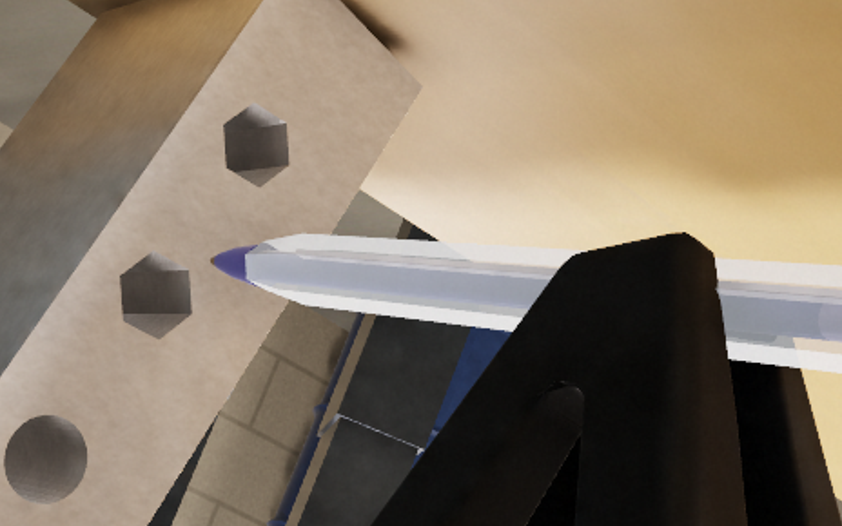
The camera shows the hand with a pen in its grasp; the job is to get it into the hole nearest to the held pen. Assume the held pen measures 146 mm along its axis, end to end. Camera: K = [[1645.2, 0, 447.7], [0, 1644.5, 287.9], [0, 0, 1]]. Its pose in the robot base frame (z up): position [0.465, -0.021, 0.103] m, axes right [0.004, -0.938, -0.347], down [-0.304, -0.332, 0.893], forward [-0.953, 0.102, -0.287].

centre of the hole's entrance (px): [156, 295]
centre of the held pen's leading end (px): [212, 260]
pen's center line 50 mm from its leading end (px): [446, 283]
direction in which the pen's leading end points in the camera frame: [-0.59, -0.06, 0.81]
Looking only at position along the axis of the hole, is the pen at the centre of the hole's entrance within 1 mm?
no
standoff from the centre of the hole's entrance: 1.06 cm
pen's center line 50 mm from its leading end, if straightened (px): [463, 249]
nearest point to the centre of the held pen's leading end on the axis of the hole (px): [197, 294]
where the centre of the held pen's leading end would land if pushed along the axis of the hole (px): [171, 262]
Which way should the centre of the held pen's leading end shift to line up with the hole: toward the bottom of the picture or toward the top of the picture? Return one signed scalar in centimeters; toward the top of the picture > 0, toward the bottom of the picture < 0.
-0.42
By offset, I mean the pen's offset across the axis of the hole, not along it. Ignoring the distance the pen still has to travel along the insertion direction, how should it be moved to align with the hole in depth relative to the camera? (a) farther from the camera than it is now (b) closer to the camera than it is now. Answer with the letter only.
b
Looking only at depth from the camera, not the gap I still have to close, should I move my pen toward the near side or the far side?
Toward the near side.
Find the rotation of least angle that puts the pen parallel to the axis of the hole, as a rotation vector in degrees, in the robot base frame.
[3, 3, 0]
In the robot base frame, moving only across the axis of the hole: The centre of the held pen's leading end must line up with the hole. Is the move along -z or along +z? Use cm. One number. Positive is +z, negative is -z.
0.48
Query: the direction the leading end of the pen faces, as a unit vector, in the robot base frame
[-0.75, 0.65, -0.08]
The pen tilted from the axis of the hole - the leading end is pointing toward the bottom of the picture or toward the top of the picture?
up
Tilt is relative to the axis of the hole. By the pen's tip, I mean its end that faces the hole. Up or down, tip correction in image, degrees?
Down 3.9°
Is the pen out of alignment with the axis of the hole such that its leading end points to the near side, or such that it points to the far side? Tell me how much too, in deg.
far side, 2.5°
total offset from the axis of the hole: 0.48 cm
